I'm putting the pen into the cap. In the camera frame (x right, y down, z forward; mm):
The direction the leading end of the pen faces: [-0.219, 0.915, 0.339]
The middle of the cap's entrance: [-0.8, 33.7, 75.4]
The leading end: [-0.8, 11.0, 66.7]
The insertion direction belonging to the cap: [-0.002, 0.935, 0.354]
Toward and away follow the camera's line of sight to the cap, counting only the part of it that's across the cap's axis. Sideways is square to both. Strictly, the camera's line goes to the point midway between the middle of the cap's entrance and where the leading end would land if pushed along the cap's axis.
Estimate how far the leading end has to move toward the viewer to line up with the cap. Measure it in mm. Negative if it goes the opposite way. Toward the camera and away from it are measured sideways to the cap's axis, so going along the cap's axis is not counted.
0.0
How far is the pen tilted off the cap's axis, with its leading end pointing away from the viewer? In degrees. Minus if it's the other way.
-0.2
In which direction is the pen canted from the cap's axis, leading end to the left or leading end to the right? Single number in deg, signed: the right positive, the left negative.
-12.6
